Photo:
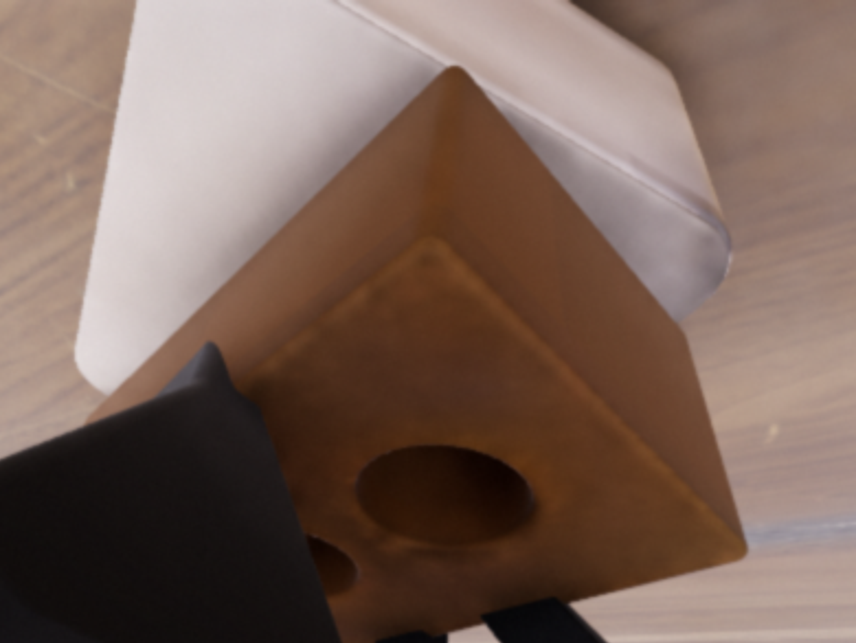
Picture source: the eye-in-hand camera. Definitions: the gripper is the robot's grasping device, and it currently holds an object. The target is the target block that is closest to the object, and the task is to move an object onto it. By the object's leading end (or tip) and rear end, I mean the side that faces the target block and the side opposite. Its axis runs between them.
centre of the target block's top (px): x=340, y=334
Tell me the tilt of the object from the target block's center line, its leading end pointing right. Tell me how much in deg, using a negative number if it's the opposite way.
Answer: 1
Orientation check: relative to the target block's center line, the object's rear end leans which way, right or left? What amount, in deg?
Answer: left, 1°
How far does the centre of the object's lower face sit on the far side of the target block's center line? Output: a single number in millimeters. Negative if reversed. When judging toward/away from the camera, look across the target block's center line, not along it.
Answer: 4.6
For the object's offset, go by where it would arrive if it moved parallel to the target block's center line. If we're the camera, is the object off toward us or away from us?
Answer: away from us
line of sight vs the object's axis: 46°
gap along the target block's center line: 8.2 mm
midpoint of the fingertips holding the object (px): x=324, y=449
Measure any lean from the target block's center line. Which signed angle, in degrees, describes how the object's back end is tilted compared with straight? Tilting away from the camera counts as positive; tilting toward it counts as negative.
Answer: -4°
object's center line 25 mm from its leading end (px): x=306, y=494
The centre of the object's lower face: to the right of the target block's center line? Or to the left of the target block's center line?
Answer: right
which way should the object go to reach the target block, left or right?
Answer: left
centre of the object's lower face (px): x=333, y=384
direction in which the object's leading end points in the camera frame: [0.18, -0.74, 0.65]
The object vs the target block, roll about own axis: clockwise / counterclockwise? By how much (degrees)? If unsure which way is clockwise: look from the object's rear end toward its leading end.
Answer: clockwise, 17°
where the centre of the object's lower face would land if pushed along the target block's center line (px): x=340, y=352
